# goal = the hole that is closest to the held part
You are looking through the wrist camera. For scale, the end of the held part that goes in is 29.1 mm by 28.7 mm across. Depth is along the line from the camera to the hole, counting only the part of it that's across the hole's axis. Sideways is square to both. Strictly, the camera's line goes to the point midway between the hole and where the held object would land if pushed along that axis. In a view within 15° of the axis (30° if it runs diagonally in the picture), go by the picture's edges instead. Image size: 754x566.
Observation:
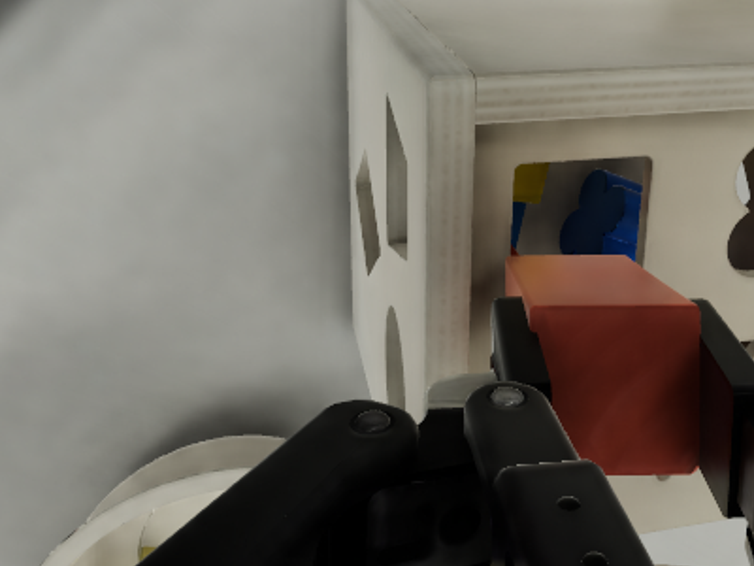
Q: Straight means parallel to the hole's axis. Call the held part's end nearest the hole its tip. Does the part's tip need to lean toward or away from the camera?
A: It needs to lean toward the camera.

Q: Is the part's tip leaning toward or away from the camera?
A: It's leaning away from the camera.

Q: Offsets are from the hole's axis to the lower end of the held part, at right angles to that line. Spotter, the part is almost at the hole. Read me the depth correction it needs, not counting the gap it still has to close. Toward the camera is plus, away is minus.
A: +10.6 mm

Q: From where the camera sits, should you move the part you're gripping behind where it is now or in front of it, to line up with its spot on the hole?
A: In front

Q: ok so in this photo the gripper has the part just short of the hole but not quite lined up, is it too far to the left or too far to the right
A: too far to the left

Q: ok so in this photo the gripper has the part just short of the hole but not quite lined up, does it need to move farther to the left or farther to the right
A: farther to the right

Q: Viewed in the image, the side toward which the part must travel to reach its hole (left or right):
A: Right
